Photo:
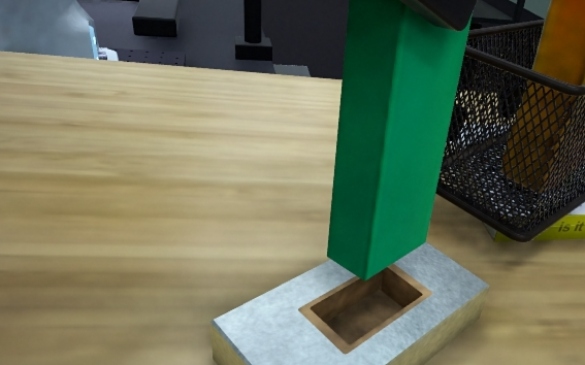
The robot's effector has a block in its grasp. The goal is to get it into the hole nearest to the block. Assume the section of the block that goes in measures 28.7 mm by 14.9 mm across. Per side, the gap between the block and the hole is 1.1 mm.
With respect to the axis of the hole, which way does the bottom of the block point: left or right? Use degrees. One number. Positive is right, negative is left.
0.8
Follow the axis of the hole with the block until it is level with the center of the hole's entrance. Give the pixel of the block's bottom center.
(372, 281)
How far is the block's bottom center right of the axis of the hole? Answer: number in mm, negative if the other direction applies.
0
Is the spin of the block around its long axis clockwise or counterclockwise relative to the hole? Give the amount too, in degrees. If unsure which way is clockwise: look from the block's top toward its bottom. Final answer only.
Counterclockwise, 3.9°
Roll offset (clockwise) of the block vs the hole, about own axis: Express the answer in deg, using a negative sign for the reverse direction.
-3.9
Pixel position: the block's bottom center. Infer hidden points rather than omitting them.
(378, 249)
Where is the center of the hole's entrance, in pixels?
(368, 300)
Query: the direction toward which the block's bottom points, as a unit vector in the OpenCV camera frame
[-0.13, 0.87, 0.48]
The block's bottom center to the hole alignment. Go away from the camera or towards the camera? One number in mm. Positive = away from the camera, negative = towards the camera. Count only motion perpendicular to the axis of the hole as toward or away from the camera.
-8
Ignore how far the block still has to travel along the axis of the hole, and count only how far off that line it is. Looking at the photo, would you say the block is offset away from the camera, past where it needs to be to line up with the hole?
Yes
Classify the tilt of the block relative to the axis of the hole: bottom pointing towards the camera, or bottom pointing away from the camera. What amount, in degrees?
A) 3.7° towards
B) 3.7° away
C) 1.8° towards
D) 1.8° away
A
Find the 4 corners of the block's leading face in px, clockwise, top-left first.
(325, 256), (389, 222), (426, 243), (364, 282)
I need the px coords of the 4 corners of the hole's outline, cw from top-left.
(309, 307), (384, 264), (423, 294), (349, 345)
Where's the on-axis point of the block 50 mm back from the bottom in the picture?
(403, 85)
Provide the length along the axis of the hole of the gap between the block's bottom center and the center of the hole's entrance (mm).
13 mm
